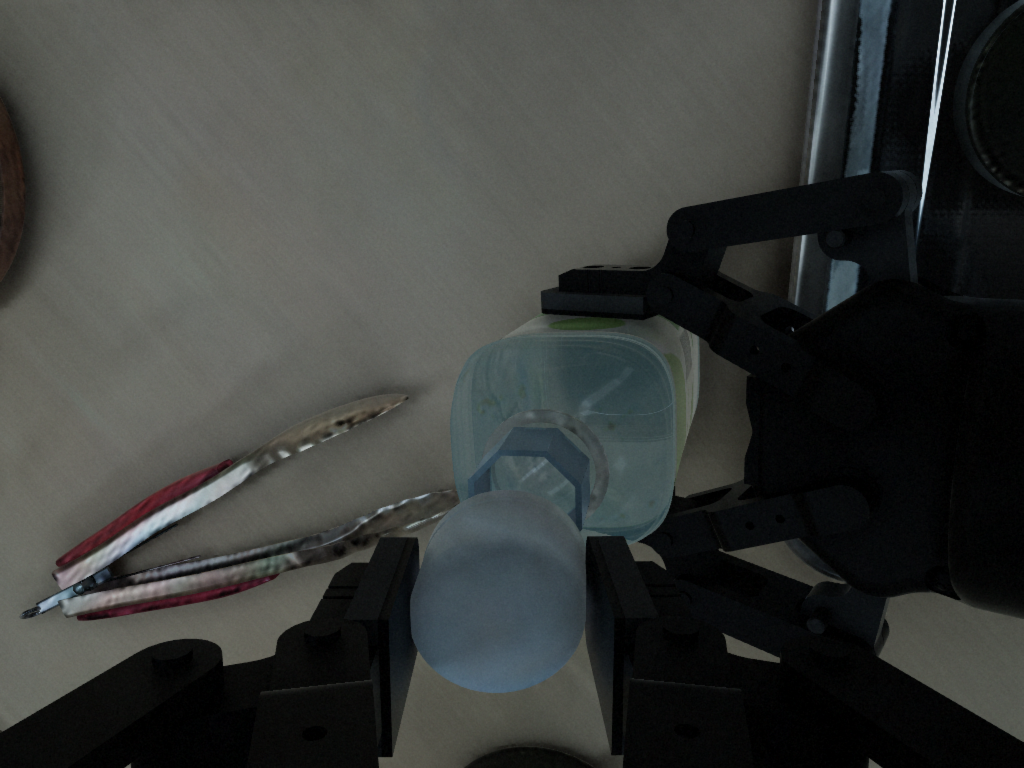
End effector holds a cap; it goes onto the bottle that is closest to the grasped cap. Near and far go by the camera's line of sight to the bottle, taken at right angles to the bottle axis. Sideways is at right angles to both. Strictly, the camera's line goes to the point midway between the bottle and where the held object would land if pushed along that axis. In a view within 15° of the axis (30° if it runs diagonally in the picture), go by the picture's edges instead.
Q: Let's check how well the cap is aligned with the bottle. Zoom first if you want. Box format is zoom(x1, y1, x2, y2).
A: zoom(420, 390, 700, 670)
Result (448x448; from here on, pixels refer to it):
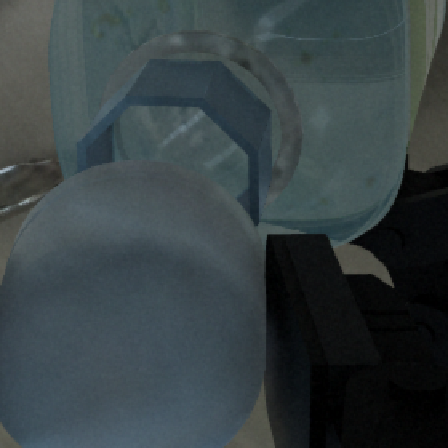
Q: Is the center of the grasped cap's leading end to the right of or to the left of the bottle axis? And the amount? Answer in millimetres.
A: Right, 1.4 mm
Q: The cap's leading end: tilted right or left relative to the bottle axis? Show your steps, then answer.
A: Leading end at [137, 276]
20 mm back along its center line: [138, 369]
If it were straight, that would be at [101, 360]
The difference has a component of 37.8 px right
At about 9.18 px/mm, that's 37.8 / 9.18 = 4.1 mm
Its rear end leans asin(4.1 / 20) = 12° that way, so its leading end points left
Final answer: Left
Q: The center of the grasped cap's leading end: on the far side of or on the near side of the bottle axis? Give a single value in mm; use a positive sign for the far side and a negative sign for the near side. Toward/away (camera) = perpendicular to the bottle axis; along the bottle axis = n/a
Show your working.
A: Leading end at [137, 276], bottle at [168, 183]
Gap along the axis ≈ 21.8 mm
Pushed straight on, it lands at [168, 205]
Its miss has a component of 19.6 px to the far side
Scale that way ≈ 6.51 px/mm
Offset = 19.6 / 6.51 = 3.0 mm
Final answer: +3.0
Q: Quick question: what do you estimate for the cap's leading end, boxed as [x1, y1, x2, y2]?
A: [8, 159, 266, 387]
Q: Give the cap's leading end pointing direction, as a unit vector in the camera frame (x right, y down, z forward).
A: [-0.01, -0.30, 0.96]
